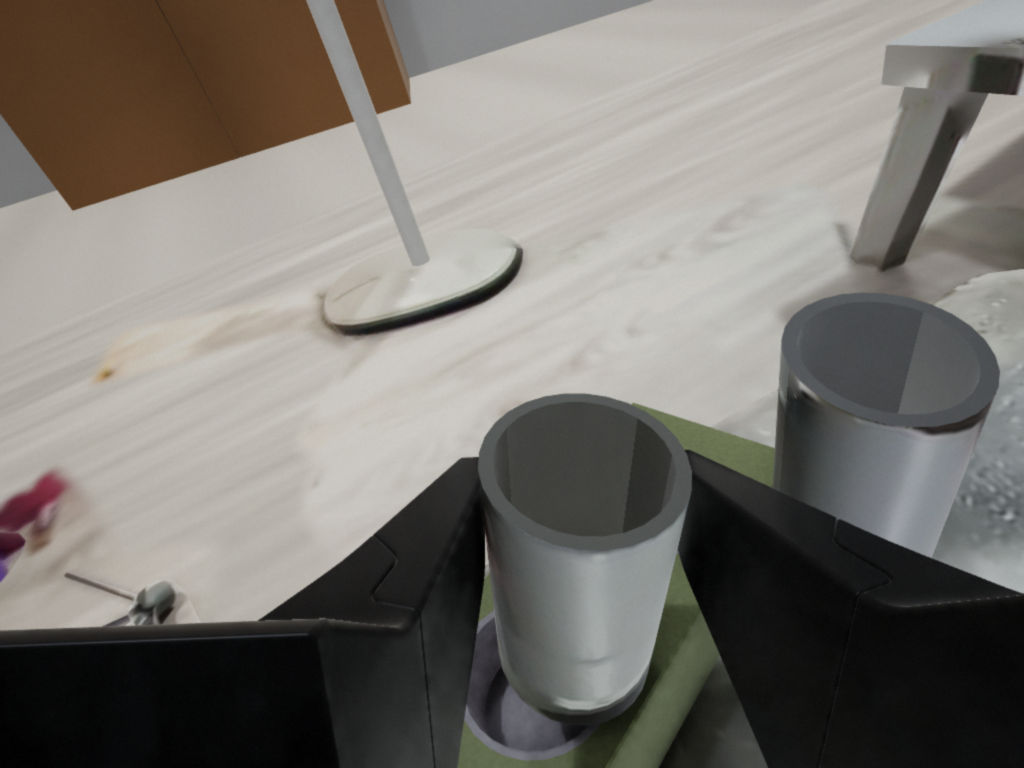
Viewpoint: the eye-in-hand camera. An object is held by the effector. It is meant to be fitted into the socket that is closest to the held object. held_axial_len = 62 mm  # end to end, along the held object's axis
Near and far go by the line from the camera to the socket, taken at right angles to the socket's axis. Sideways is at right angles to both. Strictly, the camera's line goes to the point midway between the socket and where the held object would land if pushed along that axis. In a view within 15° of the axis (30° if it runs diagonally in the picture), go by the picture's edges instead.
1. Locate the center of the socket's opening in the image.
(533, 670)
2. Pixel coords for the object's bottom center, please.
(572, 646)
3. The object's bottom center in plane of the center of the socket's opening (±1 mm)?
No
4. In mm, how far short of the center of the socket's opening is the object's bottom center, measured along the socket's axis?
8 mm
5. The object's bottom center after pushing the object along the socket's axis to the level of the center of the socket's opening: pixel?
(578, 663)
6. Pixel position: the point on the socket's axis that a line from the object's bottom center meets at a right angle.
(525, 653)
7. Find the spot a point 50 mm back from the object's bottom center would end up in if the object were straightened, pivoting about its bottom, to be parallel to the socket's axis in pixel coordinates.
(520, 510)
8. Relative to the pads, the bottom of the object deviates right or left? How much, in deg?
Right, 2 degrees
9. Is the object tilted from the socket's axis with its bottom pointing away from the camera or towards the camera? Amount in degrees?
Away, 5 degrees
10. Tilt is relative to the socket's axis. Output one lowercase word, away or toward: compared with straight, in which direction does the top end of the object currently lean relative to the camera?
toward
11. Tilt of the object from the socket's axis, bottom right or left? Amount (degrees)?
Left, 11 degrees
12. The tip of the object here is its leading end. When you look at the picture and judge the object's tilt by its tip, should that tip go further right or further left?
The tip should go further right.
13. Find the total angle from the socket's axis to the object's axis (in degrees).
12 degrees
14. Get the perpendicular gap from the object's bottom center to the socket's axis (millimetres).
11 mm
